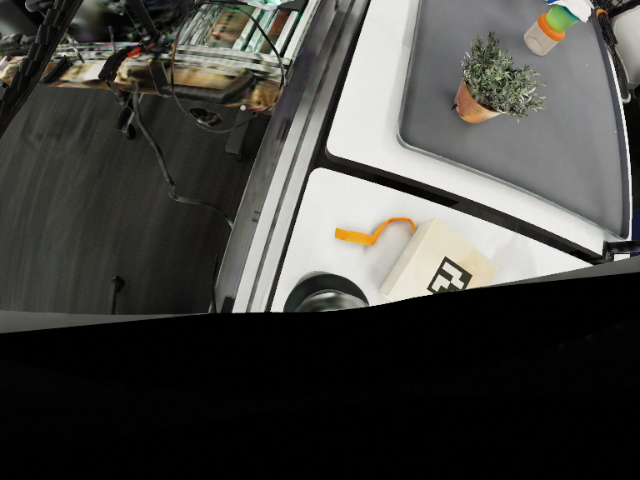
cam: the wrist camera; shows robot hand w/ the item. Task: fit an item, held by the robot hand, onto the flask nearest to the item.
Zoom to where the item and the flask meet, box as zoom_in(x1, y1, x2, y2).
zoom_in(270, 270, 400, 400)
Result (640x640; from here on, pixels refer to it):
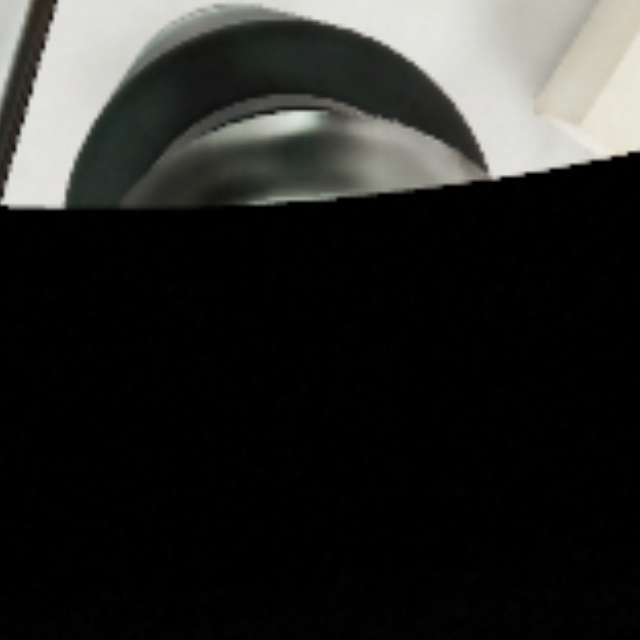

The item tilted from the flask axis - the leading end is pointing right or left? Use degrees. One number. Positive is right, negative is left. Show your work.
Leading end at [314, 313]
10 mm back along its center line: [315, 358]
If it were straight, that would be at [321, 331]
The difference has a component of 5.7 px left
At about 8.49 px/mm, that's 5.7 / 8.49 = 0.7 mm
Its rear end leans asin(0.7 / 10) = 4° that way, so its leading end points right
Final answer: +4

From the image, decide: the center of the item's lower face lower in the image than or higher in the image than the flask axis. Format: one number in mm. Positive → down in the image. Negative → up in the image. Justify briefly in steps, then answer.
Leading end at [314, 313], flask at [299, 283]
Gap along the axis ≈ 18.5 mm
Pushed straight on, it lands at [303, 285]
Its miss has a component of 1.8 px down in the image
Scale that way ≈ 7.17 px/mm
Offset = 1.8 / 7.17 = 0.3 mm
Final answer: +0.3

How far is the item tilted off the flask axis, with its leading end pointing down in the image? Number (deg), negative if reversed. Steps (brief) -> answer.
Leading end at [314, 313]
10 mm back along its center line: [315, 358]
If it were straight, that would be at [321, 331]
The difference has a component of 28.7 px down in the image
At about 8.15 px/mm, that's 28.7 / 8.15 = 3.5 mm
Its rear end leans asin(3.5 / 10) = 20° that way, so its leading end points up in the image
Final answer: -20

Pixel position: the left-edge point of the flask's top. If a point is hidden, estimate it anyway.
[117, 284]

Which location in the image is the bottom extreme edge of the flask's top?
[298, 455]

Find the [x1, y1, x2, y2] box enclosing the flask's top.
[119, 106, 477, 452]

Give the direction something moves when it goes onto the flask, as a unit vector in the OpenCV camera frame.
[-0.04, 0.09, 1.00]

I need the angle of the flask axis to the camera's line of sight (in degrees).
12

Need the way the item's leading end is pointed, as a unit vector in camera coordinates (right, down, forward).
[0.03, -0.27, 0.96]
